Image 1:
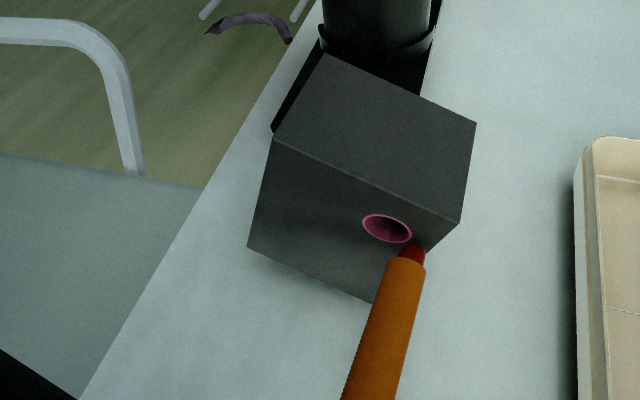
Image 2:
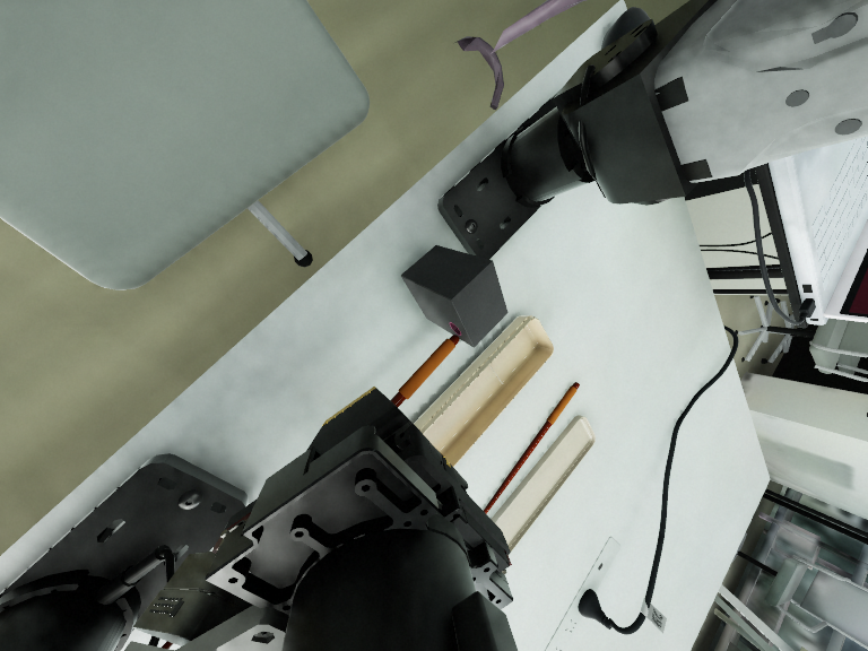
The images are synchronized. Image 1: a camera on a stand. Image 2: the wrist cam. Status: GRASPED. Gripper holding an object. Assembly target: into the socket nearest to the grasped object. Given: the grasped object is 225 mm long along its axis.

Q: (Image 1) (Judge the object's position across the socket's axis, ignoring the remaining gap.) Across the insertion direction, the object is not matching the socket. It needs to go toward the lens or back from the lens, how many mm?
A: Toward the lens, 4 mm.

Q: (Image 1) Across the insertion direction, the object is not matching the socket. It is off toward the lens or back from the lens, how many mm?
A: Back from the lens, 4 mm.

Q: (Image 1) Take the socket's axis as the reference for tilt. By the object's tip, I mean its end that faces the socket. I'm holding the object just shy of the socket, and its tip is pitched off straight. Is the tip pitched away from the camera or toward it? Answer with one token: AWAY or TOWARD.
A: AWAY

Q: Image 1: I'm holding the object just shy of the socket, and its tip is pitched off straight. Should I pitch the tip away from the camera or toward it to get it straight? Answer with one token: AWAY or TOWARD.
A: TOWARD

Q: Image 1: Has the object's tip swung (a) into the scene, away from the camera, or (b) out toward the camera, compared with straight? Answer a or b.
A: a

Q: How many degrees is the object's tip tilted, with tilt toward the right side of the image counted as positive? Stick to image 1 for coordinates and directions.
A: 3°

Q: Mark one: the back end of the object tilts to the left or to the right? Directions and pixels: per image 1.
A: left

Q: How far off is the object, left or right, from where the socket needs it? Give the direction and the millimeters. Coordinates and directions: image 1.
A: 8 mm right
